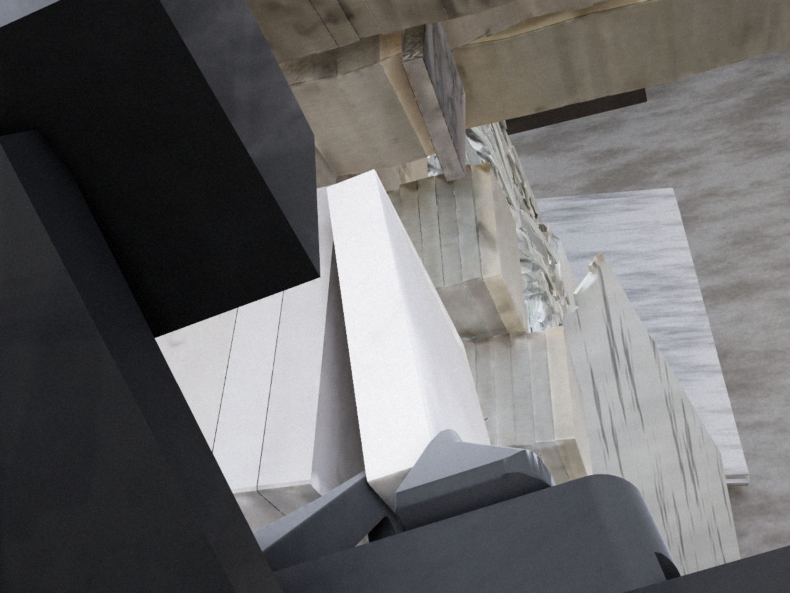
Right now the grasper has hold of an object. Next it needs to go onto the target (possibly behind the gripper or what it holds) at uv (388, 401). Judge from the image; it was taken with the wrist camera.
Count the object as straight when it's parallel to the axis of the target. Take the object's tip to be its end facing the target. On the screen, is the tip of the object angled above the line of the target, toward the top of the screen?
No

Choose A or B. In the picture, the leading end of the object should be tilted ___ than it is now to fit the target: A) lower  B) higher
B

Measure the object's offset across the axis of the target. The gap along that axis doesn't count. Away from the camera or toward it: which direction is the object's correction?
Away from the camera.

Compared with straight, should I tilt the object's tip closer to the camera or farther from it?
Farther from the camera.

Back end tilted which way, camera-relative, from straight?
Away from the camera.
